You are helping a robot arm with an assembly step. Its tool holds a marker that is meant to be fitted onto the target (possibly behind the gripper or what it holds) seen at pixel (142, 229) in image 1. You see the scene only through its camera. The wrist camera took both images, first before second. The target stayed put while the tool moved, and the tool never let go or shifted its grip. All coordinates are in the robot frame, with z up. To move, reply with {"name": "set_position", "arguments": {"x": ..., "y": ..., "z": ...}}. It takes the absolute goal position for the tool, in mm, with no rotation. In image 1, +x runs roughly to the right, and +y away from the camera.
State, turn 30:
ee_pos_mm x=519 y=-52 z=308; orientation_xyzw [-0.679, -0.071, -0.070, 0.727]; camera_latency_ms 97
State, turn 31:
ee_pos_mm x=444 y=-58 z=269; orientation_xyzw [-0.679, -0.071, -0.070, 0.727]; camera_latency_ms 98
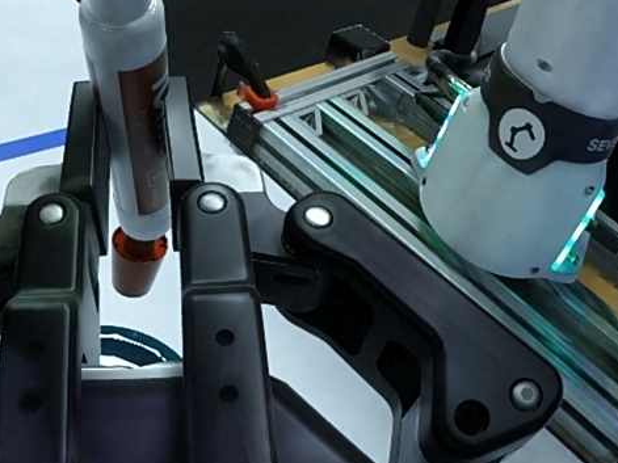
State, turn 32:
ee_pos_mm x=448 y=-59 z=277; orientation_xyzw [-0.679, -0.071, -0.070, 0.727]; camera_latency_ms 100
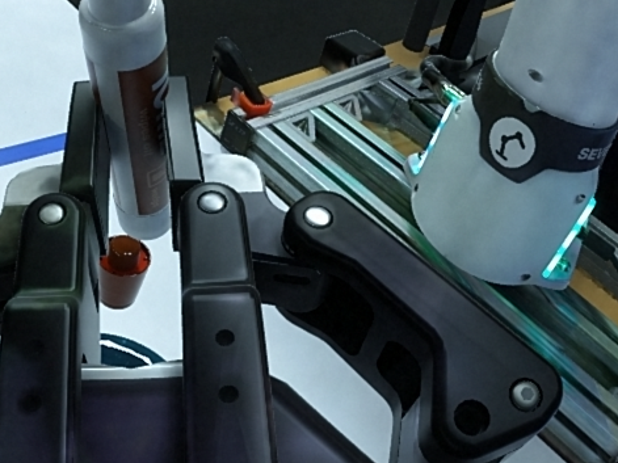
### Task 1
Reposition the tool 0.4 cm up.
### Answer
{"name": "set_position", "arguments": {"x": 448, "y": -59, "z": 281}}
